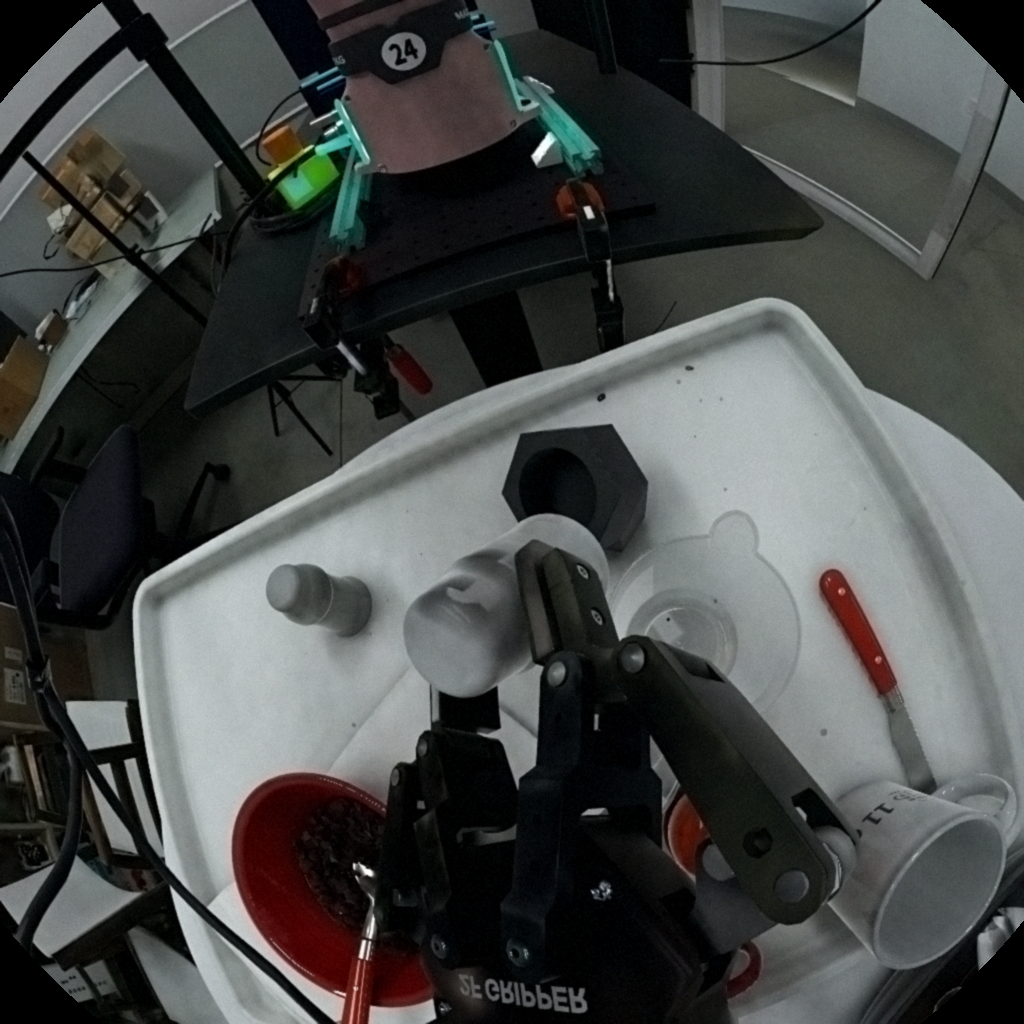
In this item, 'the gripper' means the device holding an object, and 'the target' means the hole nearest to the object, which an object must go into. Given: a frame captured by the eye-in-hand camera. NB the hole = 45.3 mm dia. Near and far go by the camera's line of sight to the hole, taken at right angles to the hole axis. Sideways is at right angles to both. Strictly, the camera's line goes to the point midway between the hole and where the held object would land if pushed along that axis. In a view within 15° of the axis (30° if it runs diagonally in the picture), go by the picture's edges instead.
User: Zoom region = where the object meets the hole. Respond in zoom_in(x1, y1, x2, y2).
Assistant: zoom_in(360, 260, 900, 800)
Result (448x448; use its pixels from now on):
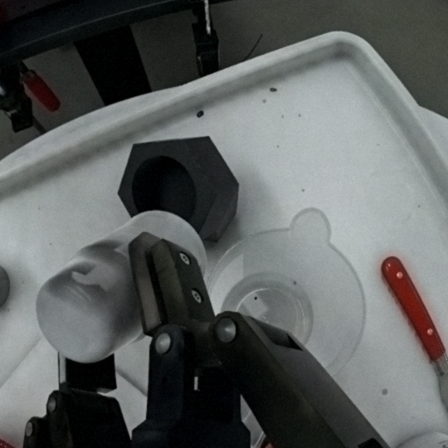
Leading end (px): (160, 257)
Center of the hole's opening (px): (162, 193)
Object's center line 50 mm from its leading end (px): (102, 300)
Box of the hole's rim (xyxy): [132, 155, 196, 230]
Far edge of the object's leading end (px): (123, 272)
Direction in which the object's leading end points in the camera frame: [0.48, -0.19, 0.86]
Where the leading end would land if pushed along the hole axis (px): (207, 229)
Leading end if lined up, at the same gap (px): (108, 212)
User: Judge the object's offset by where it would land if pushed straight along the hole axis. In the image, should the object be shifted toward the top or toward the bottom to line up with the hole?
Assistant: Toward the top
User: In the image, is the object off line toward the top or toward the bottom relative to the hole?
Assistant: Toward the bottom
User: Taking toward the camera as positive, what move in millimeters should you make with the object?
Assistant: -18.4 mm
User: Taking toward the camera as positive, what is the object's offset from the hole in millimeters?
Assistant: 18.4 mm
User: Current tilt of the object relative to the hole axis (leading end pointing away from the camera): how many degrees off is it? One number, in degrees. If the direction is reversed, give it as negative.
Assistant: +10.3
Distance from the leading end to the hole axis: 34.9 mm
